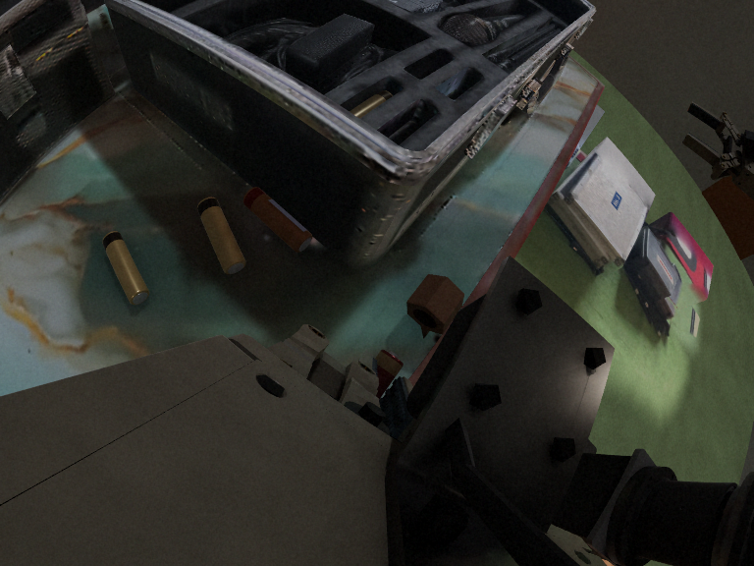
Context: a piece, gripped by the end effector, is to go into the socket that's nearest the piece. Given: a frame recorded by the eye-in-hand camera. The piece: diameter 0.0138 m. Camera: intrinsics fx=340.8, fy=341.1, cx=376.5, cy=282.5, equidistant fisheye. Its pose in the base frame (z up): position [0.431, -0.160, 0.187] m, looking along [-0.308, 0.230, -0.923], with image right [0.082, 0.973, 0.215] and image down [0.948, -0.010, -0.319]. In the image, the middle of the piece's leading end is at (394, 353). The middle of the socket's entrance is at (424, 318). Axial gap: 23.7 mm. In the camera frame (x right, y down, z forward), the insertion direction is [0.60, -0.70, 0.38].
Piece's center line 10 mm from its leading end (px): (383, 369)
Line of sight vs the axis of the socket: 67 degrees
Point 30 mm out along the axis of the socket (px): (390, 363)
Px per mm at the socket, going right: 1.9
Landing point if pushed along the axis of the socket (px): (420, 319)
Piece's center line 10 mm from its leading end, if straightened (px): (382, 369)
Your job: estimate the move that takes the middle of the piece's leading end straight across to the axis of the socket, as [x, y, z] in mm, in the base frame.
[0.6, 0.7, 3.8]
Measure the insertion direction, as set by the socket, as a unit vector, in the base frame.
[-0.73, 0.68, 0.00]
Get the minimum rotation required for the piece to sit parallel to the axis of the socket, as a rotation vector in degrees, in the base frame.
[-7, -7, -4]
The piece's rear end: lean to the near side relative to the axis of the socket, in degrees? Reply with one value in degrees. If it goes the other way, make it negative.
-10
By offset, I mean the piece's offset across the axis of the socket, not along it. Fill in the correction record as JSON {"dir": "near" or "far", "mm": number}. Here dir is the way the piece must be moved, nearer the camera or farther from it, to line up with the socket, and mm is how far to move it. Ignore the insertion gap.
{"dir": "near", "mm": 4}
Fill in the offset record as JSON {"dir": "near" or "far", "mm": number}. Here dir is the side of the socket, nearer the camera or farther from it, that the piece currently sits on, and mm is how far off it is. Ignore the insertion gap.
{"dir": "far", "mm": 4}
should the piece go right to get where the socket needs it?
yes
